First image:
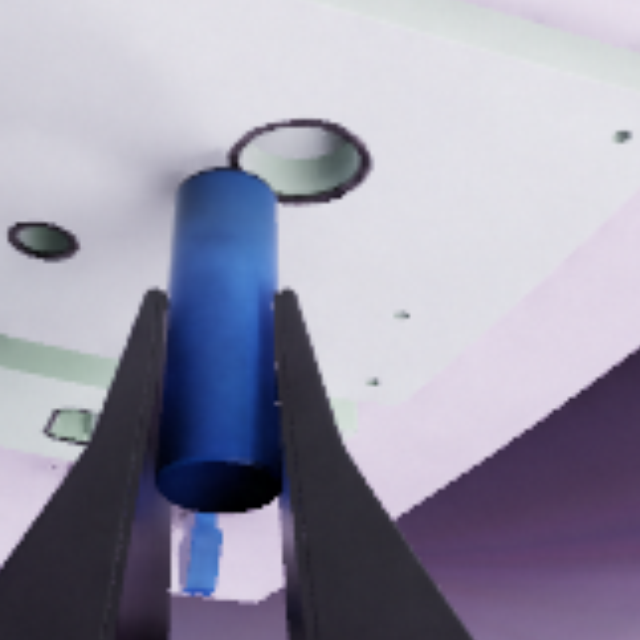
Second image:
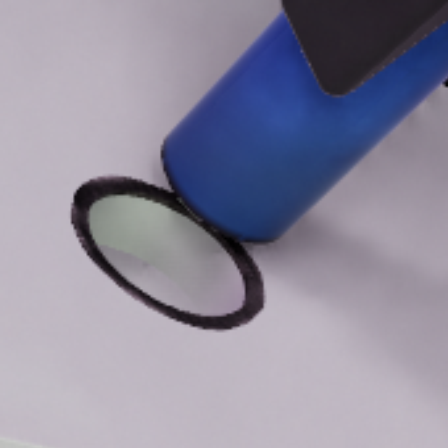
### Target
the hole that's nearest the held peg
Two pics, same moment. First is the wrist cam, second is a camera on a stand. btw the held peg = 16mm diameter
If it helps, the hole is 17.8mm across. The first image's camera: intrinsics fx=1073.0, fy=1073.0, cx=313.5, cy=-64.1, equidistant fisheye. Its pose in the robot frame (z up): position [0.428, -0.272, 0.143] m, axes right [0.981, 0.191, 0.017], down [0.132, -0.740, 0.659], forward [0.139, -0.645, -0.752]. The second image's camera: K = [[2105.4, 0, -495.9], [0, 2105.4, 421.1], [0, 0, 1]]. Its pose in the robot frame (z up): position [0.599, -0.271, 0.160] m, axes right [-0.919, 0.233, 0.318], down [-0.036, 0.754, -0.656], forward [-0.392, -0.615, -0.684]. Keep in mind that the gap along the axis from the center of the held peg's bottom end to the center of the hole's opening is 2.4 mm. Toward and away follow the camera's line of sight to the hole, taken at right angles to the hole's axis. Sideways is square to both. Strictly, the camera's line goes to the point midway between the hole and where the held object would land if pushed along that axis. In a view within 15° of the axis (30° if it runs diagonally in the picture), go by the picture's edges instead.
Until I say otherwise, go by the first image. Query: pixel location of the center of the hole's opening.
x=299, y=163
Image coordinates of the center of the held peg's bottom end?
x=225, y=200
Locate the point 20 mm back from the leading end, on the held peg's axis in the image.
x=222, y=303
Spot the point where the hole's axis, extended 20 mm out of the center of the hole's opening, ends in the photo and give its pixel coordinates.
x=301, y=277
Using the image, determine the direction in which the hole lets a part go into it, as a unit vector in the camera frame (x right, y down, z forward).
[-0.02, -0.66, 0.75]
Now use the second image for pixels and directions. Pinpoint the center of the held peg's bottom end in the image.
x=223, y=186
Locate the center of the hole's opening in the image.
x=168, y=251
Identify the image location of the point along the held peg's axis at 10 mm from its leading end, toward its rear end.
x=283, y=125
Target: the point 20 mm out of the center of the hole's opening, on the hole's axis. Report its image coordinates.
x=280, y=102
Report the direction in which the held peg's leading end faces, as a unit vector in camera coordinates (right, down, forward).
[-0.35, 0.54, 0.76]
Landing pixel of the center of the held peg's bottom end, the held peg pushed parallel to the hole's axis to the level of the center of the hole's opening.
x=211, y=202
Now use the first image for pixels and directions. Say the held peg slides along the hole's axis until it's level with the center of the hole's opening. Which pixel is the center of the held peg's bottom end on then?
x=226, y=188
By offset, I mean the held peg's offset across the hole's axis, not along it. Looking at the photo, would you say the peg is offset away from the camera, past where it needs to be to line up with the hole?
Yes
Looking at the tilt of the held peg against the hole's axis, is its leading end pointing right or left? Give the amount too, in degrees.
1° left
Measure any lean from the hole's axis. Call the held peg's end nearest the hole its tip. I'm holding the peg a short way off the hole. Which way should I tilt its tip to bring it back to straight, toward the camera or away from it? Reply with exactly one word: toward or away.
toward
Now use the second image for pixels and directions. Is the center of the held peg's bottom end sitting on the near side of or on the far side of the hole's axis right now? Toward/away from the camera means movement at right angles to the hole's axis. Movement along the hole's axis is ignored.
far side
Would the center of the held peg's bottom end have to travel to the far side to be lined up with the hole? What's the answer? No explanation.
no
